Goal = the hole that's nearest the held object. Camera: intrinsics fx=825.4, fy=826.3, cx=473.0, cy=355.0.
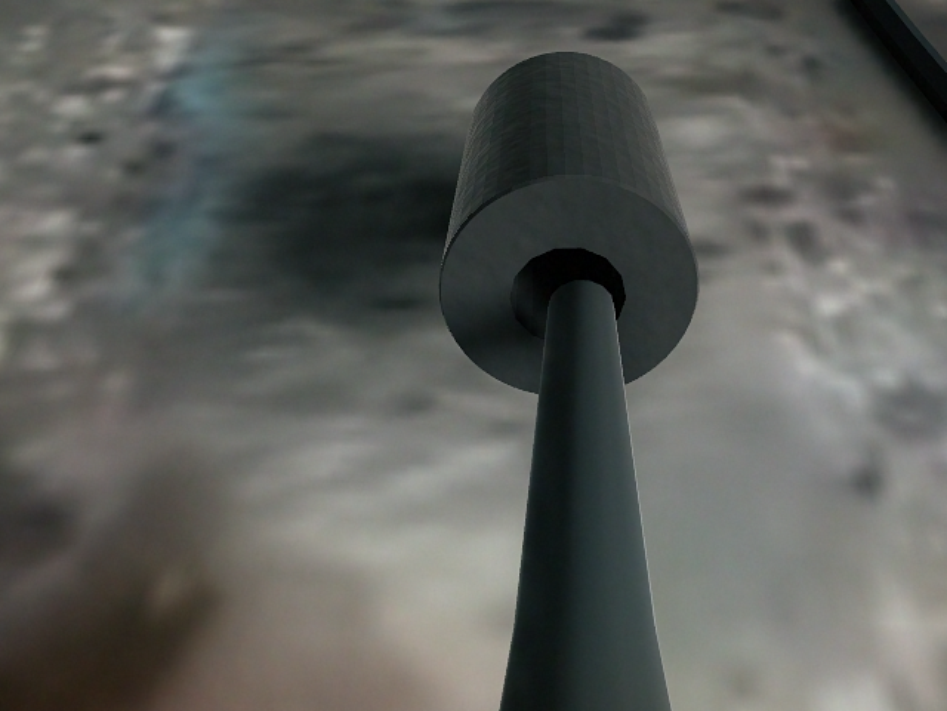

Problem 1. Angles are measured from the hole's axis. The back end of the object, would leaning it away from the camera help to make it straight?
No
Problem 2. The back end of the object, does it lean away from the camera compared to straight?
Yes
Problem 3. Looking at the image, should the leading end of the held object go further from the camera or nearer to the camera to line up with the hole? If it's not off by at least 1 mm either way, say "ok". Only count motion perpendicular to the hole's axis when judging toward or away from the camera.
ok
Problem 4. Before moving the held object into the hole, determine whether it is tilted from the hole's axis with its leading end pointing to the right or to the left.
right
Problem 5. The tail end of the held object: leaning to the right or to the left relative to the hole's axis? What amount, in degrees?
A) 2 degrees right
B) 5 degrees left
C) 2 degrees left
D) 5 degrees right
C
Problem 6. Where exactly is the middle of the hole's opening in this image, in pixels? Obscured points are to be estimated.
(567, 297)
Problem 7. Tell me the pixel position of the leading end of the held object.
(580, 306)
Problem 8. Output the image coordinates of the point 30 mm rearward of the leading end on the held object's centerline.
(583, 508)
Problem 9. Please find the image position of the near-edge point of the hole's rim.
(564, 247)
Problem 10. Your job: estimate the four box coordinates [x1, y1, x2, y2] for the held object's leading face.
[547, 280, 614, 332]
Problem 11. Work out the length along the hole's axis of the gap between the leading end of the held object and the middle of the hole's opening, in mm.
1 mm
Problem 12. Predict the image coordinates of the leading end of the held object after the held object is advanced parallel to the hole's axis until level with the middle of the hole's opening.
(580, 300)
